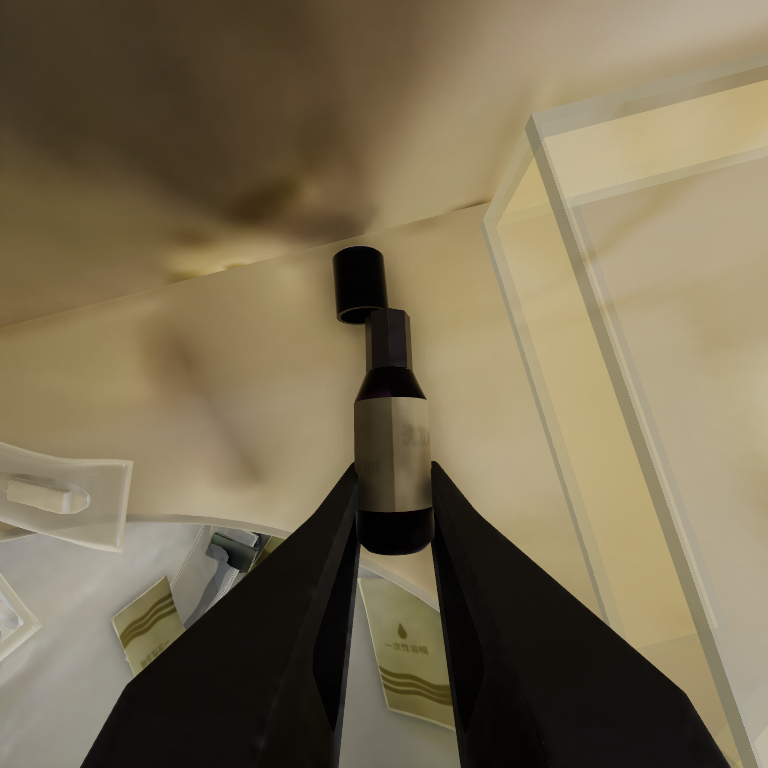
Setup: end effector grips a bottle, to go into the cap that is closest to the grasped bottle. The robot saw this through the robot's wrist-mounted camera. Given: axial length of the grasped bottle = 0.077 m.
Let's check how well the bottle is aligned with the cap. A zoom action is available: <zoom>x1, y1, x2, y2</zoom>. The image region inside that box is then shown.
<zoom>270, 250, 510, 490</zoom>
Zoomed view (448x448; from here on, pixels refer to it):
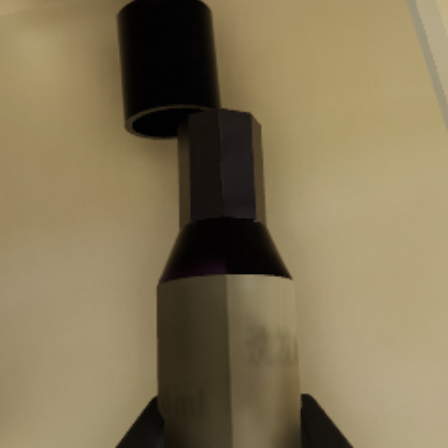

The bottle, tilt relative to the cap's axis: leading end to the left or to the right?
right

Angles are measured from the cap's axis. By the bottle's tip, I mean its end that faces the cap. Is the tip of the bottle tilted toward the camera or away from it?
away

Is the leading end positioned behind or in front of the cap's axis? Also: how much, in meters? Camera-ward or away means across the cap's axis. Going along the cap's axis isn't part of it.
in front, 0.007 m

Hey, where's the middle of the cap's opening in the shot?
(174, 123)

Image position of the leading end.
(219, 127)

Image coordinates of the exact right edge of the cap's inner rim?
(216, 119)

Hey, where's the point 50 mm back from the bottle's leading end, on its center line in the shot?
(228, 386)

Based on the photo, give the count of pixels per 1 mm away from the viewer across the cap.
1.6

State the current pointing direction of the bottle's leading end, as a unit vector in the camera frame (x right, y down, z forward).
[-0.03, -0.98, 0.22]

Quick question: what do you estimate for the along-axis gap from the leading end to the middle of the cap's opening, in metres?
0.004 m

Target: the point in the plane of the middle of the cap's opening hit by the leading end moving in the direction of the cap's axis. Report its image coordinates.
(217, 106)

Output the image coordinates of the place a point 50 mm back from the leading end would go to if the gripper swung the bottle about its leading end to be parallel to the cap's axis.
(246, 383)

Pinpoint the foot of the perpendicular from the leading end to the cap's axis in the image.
(176, 142)
